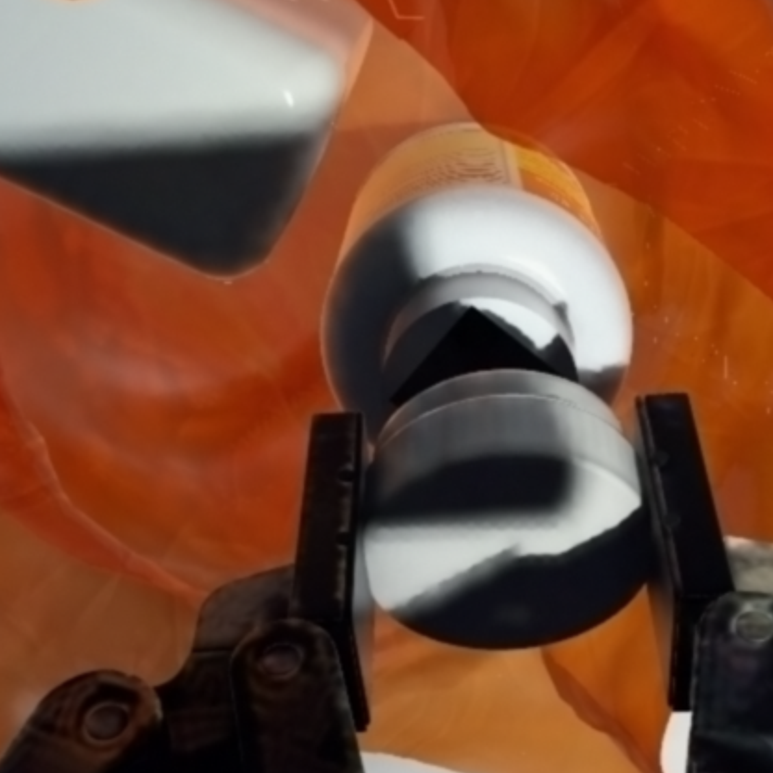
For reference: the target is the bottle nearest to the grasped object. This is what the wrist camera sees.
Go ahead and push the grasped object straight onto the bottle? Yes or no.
No. Swing the grasped object's tail end 21° towards the camera, pivoting on its leading end. Move the grasped object 2 mm left. Then push it straight on.
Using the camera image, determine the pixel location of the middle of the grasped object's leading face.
[501, 466]
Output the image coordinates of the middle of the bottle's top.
[480, 392]
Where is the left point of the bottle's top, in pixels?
[380, 399]
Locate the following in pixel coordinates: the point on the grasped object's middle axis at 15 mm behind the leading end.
[507, 548]
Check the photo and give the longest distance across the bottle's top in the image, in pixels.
199 px
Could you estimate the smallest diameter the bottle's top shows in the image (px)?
185 px
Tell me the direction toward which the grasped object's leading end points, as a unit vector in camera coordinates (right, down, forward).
[-0.05, -0.62, 0.78]
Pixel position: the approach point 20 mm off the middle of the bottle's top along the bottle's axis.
[483, 442]
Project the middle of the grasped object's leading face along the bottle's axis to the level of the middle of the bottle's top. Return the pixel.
[495, 392]
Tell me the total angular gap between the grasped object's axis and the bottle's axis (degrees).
21°
